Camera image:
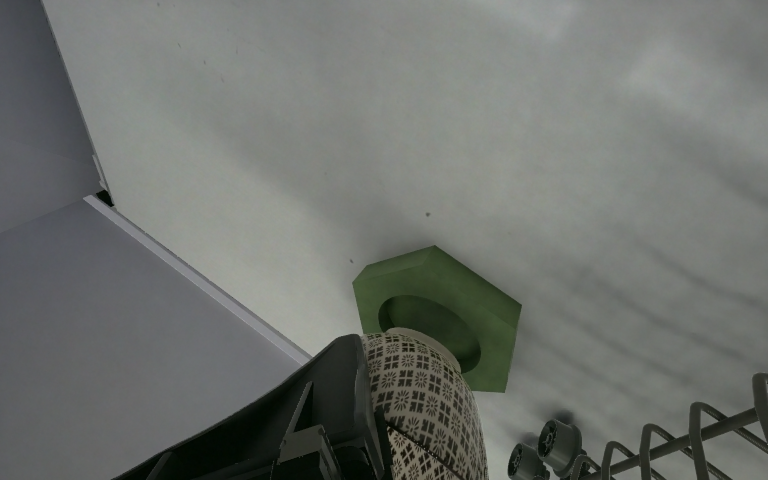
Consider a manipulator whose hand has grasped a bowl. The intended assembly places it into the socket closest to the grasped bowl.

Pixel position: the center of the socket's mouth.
(425, 336)

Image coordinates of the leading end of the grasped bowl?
(420, 353)

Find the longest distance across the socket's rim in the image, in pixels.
113

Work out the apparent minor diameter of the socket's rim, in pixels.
64

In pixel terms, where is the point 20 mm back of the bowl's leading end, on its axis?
(407, 381)

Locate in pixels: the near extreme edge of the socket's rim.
(441, 304)

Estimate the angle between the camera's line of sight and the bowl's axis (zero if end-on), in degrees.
64

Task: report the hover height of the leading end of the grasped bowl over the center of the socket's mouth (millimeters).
20.8

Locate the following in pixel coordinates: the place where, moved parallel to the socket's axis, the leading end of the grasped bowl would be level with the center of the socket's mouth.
(432, 330)

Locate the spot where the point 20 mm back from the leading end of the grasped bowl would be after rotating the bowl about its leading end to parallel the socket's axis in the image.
(408, 380)

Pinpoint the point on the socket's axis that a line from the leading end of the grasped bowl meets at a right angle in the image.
(414, 360)

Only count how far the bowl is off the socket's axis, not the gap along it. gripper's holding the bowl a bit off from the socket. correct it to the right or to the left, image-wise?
to the left

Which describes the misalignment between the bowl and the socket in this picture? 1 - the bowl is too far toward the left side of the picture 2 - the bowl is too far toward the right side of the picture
2

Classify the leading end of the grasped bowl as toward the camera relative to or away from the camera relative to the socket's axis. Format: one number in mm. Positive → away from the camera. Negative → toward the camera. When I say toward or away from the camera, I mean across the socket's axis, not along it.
-10.7

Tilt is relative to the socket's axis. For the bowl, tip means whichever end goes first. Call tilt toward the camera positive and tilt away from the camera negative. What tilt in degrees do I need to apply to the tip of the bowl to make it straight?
-6°

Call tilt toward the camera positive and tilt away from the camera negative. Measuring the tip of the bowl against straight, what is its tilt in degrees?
+6°
